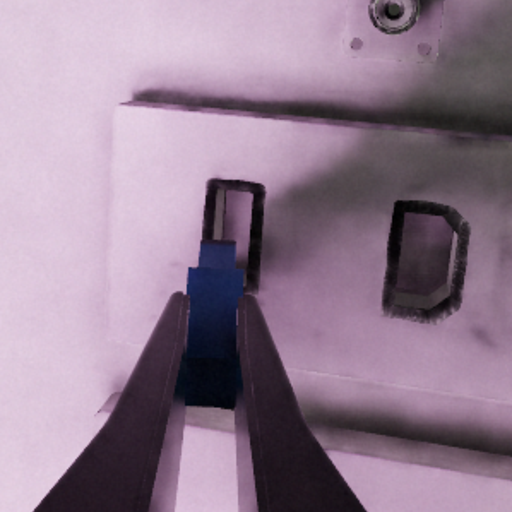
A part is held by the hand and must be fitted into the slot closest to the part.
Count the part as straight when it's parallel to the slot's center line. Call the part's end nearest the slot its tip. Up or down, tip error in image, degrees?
Up 16°

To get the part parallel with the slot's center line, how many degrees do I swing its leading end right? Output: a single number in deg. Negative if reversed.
10

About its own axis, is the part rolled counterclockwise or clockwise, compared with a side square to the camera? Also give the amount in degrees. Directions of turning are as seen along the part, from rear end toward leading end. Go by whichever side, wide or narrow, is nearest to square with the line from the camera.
counterclockwise, 2°

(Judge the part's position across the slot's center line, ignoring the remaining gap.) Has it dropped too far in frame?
Yes

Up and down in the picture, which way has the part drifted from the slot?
Down
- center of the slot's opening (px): [231, 238]
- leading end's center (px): [217, 282]
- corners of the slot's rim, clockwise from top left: [215, 188], [253, 192], [246, 288], [209, 283]
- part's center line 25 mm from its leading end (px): [211, 375]
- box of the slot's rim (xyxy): [209, 188, 253, 288]
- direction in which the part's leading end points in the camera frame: [0.02, -0.46, 0.89]
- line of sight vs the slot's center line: 19°
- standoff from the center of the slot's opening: 9.8 mm
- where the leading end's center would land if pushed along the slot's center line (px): [228, 267]
